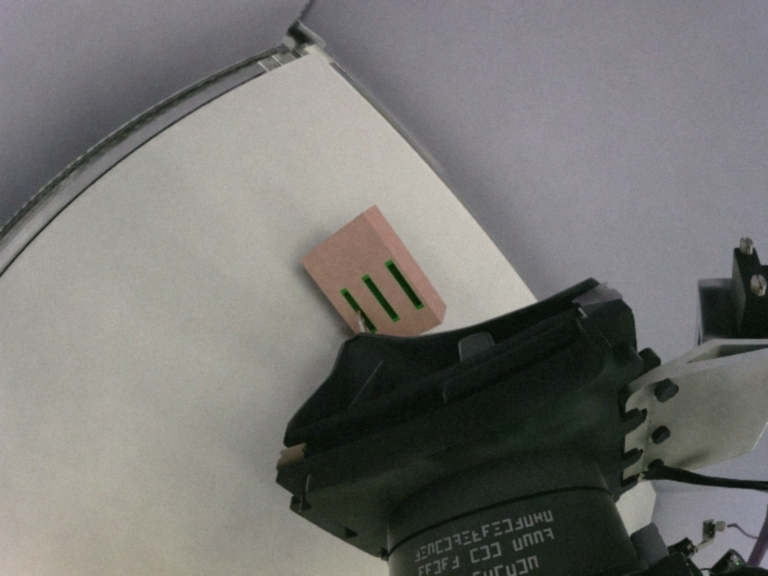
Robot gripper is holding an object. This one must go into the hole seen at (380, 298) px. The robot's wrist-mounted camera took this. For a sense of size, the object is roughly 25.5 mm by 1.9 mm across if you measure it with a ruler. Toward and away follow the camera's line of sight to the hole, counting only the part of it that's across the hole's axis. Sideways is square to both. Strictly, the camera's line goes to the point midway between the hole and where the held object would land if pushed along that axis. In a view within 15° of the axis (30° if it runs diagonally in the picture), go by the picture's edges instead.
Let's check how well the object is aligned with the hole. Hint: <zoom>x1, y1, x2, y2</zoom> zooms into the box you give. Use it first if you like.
<zoom>320, 260, 450, 390</zoom>
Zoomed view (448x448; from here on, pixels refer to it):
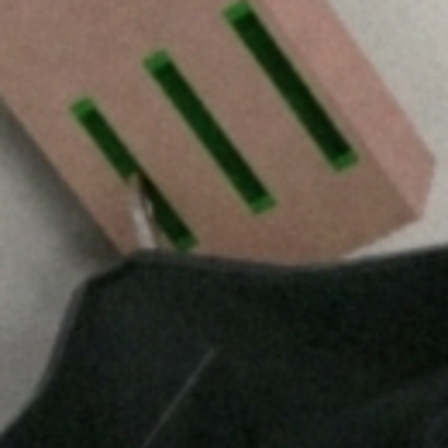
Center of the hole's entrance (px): (210, 133)
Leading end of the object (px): (151, 222)
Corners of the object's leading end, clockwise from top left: (128, 170), (139, 167), (174, 270), (163, 273)
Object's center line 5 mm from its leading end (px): (153, 237)
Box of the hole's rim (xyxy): [150, 59, 269, 205]
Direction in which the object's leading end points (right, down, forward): [-0.11, -0.42, 0.90]
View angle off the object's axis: 31 deg
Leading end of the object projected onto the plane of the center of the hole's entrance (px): (167, 198)

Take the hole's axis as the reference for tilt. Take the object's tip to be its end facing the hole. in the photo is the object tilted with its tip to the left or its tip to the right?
left

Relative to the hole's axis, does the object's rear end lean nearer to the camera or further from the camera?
Nearer

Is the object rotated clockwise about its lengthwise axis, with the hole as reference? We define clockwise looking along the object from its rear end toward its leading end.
Yes

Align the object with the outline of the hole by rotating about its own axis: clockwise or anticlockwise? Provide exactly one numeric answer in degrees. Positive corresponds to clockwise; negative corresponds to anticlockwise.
-22

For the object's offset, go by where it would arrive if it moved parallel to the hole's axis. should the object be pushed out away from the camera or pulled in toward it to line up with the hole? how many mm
pulled in toward the camera, 15 mm
